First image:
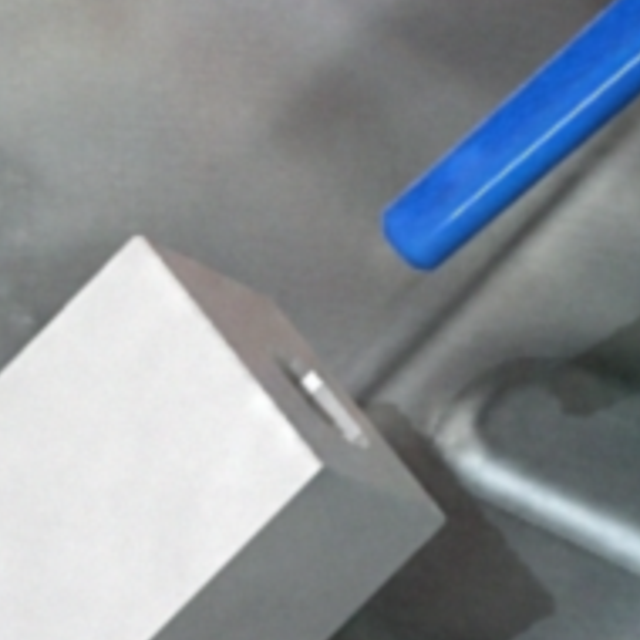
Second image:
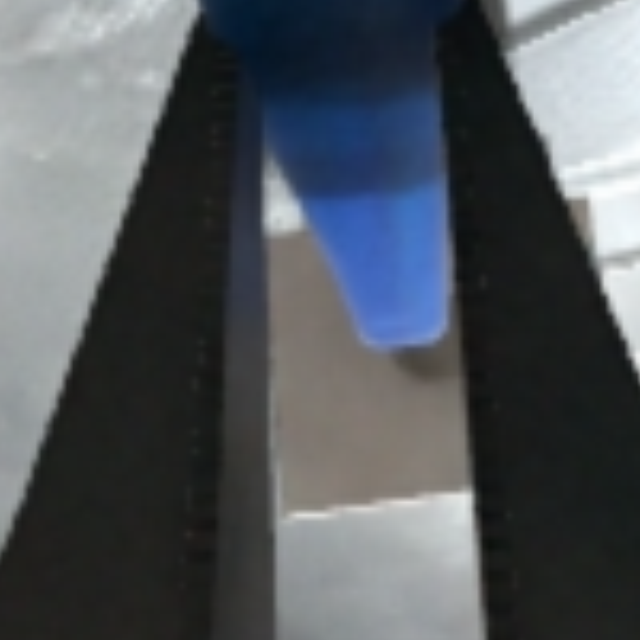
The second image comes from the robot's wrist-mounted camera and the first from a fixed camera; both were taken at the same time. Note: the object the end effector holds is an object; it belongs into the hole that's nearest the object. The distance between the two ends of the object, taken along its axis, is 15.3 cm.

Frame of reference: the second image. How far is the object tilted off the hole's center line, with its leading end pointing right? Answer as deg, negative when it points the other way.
1
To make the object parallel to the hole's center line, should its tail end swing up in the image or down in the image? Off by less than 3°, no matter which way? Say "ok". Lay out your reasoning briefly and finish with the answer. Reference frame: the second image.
Leading end at [403, 320]
50 mm back along its center line: [367, 164]
If it were straight, that would be at [373, 252]
The difference has a component of 89.1 px up in the image
At about 15.26 px/mm, that's 89.1 / 15.26 = 5.8 mm
Its tail end leans asin(5.8 / 50) = 7° that way, so its leading end points down in the image
Final answer: down
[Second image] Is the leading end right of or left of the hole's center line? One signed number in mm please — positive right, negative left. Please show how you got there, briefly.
Leading end at [403, 320], hole at [457, 321]
Gap along the axis ≈ 17.2 mm
Pushed straight in, it lands at [409, 334]
Its miss has a component of 48.1 px left
Scale that way ≈ 9.32 px/mm
Offset = 48.1 / 9.32 = 5.2 mm
Final answer: -5.2
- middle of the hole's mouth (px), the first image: [317, 396]
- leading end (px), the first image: [397, 251]
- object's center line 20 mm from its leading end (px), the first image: [534, 129]
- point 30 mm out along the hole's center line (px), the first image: [509, 203]
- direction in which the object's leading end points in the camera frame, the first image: [-0.75, 0.66, 0.03]
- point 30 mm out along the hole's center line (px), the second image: [455, 291]
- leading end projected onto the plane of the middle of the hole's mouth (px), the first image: [288, 361]
